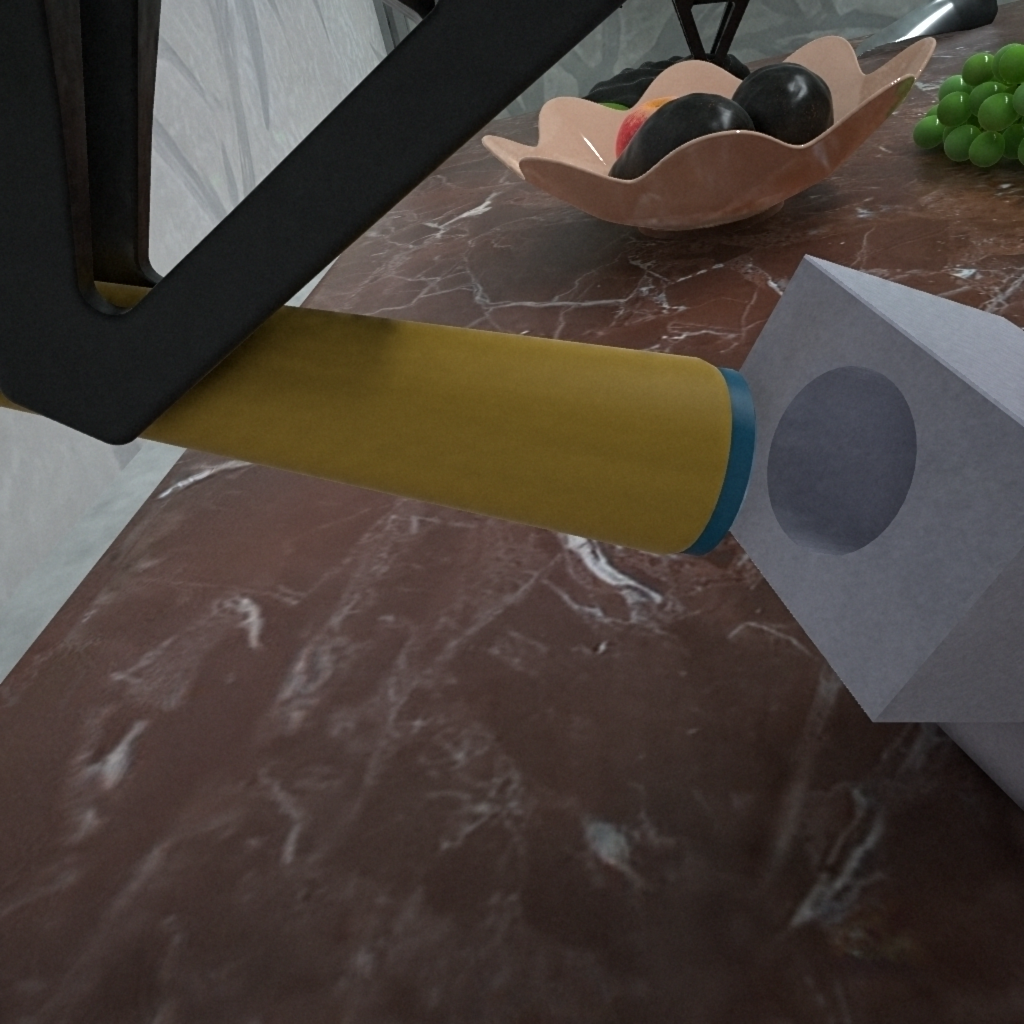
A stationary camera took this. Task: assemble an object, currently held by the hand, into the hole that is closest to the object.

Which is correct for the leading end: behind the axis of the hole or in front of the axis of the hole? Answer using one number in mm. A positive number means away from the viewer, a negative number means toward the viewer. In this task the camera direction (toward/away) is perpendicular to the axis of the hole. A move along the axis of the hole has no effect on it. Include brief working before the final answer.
Leading end at (715, 463), hole at (834, 461)
Gap along the axis ≈ 21.5 mm
Pushed straight in, it lands at (827, 482)
Its miss has a component of 3.1 px away from the viewer
Scale that way ≈ 5.03 px/mm
Offset = 3.1 / 5.03 = 0.6 mm
Answer: 0.6

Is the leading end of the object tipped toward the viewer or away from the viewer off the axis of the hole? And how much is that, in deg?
Toward, 15°

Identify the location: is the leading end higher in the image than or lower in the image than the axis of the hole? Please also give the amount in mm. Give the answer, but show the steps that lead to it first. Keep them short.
Leading end at (715, 463), hole at (834, 461)
Gap along the axis ≈ 21.5 mm
Pushed straight in, it lands at (827, 482)
Its miss has a component of 22.4 px toward the bottom of the picture
Scale that way ≈ 6.69 px/mm
Offset = 22.4 / 6.69 = 3.3 mm
Answer: Lower, 3.3 mm

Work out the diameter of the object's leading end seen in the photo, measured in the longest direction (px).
189 px

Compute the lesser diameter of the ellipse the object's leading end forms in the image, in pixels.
78 px

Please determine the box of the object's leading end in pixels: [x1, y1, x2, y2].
[677, 370, 762, 556]

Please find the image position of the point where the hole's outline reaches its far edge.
(769, 450)

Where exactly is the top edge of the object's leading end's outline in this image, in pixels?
(734, 370)

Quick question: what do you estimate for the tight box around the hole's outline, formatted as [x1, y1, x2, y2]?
[767, 366, 916, 555]

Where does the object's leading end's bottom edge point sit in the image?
(697, 555)

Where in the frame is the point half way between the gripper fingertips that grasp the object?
(92, 399)

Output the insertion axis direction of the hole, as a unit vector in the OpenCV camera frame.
[0.89, 0.11, 0.45]

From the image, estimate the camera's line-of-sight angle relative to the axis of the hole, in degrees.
44°

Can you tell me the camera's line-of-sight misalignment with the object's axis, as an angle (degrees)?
66°

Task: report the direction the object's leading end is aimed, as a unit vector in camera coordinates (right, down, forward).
[0.97, 0.15, 0.20]

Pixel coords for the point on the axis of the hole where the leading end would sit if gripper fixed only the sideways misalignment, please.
(723, 440)
